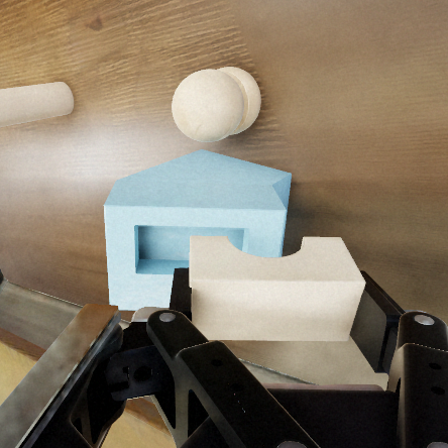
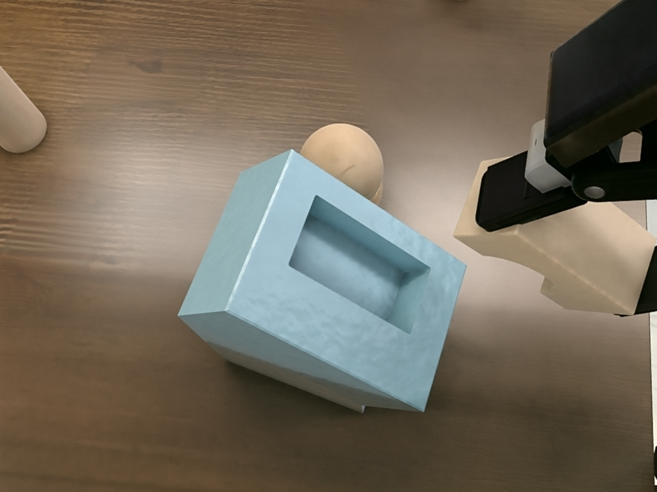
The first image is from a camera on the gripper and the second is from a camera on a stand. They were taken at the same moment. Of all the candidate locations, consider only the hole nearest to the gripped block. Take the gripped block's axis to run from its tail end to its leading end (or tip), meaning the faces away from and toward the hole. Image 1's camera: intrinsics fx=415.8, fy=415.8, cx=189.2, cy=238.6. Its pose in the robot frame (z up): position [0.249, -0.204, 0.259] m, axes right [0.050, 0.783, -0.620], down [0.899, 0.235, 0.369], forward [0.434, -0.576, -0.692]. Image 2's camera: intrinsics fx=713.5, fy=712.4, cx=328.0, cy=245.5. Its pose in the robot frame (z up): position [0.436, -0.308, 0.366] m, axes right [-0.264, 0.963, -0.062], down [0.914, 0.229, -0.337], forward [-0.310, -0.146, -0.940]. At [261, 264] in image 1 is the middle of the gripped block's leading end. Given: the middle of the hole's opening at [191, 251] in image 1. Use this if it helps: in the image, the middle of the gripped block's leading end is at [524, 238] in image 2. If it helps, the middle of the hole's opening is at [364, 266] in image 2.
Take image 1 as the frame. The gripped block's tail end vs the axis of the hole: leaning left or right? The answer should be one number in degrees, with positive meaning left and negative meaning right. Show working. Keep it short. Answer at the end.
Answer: Leading end at [261, 264]
20 mm back along its center line: [269, 296]
If it were straight, that would be at [270, 290]
The difference has a component of 1.6 px left
At about 2.66 px/mm, that's 1.6 / 2.66 = 0.6 mm
Its tail end leans asin(0.6 / 20) = 2° that way, so its leading end points right
=> 2

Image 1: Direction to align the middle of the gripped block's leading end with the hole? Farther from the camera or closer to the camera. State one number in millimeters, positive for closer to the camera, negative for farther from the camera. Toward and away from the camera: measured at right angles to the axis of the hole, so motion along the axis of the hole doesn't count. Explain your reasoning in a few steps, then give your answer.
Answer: Image 1: leading end at [261, 264], hole at [191, 251]
Image 2: leading end at [524, 238], hole at [364, 266]
Let g be the gap along the axis, d the offset away from image 1's camera, and s the offset to the right in image 1
s ≈ 32.1 mm
In image 1 it looks 6.1 mm out along the axis: 0.46 g + 0.88 d - 0.14 s = 6.1
In image 2 it looks 58.0 mm out along the axis: 0.6 g - 0.3 d + 0.74 s = 58.0
Solving: g = 50.0 mm, d = -14.1 mm
=> -14.1

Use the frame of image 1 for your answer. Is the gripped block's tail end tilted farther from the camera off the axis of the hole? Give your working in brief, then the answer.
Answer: Leading end at [261, 264]
20 mm back along its center line: [269, 296]
If it were straight, that would be at [270, 290]
The difference has a component of 5.5 px farther from the camera
At about 2.2 px/mm, that's 5.5 / 2.2 = 2.5 mm
Its tail end leans asin(2.5 / 20) = 7° that way, so its leading end points closer to the camera
=> Yes

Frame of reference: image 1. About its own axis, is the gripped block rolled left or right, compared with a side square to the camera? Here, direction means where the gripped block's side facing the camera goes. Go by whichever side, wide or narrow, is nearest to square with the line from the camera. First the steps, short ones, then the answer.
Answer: Across its leading end, its midline runs from [189, 263] to [334, 265]
Square to the camera, that would run from [192, 280] to [335, 248]
So it's rolled about 17° right
=> Right

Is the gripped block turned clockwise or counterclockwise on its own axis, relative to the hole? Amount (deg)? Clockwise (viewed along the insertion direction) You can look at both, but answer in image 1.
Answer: Counterclockwise, 1 degree

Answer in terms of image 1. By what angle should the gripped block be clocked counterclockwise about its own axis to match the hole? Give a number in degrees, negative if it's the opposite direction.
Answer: -1

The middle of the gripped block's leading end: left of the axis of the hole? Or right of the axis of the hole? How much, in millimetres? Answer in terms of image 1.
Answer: Right, 32.1 mm

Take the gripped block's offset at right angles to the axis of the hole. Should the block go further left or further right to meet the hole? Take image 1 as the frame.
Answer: left
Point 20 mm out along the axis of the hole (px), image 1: [191, 269]
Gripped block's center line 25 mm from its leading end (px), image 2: [581, 236]
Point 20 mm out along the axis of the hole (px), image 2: [397, 261]
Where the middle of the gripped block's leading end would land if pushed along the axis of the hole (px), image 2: [431, 253]
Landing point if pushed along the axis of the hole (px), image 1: [246, 218]
